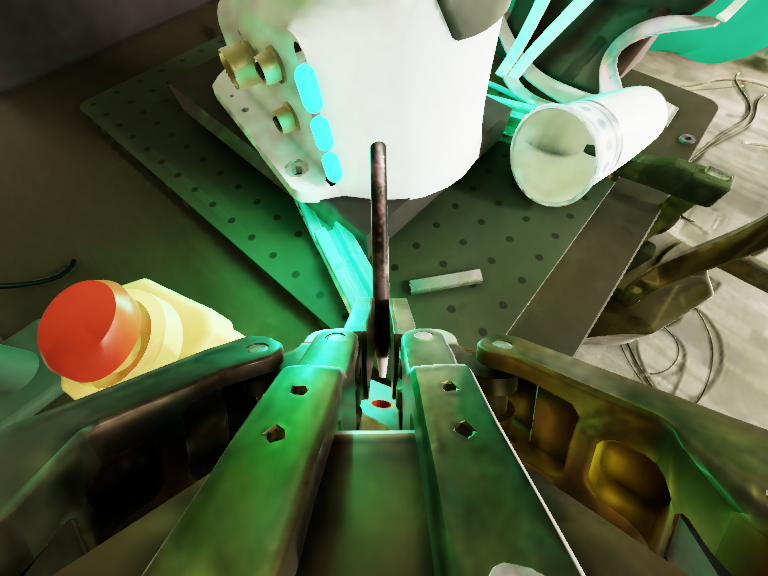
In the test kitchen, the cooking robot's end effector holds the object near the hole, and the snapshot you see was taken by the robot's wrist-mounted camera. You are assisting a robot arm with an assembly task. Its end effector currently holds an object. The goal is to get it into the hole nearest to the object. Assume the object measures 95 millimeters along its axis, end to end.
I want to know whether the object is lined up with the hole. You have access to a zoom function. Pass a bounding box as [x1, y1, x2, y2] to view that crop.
[300, 290, 430, 420]
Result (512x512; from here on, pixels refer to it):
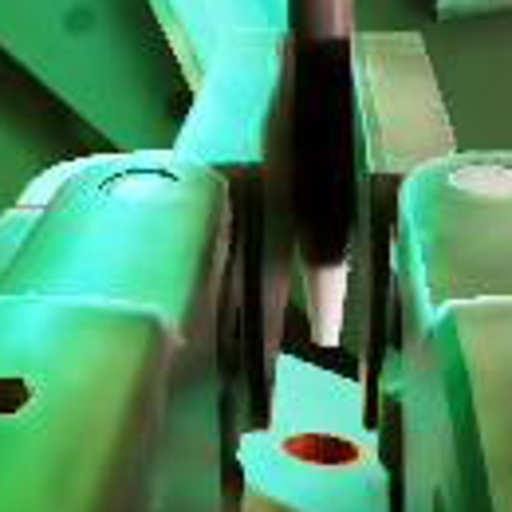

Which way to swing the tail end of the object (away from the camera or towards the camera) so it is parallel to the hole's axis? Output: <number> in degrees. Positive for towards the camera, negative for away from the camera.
1.0

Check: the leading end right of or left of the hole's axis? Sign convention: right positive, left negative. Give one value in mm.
0.1

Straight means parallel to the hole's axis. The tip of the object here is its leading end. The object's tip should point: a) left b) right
a

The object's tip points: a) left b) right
b

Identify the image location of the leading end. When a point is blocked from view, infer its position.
[325, 344]

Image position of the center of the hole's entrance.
[320, 448]

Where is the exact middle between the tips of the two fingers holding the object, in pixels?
[323, 126]

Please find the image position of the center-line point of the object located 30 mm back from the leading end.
[319, 53]

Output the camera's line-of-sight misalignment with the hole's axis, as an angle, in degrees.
68.6 degrees

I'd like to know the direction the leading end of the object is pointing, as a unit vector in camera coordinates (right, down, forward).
[0.02, 1.00, -0.01]

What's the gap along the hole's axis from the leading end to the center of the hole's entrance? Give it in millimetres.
10.8 mm

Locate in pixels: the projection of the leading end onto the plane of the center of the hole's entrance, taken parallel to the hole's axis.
[321, 449]

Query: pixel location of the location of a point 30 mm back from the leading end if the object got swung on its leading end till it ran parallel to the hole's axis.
[335, 54]
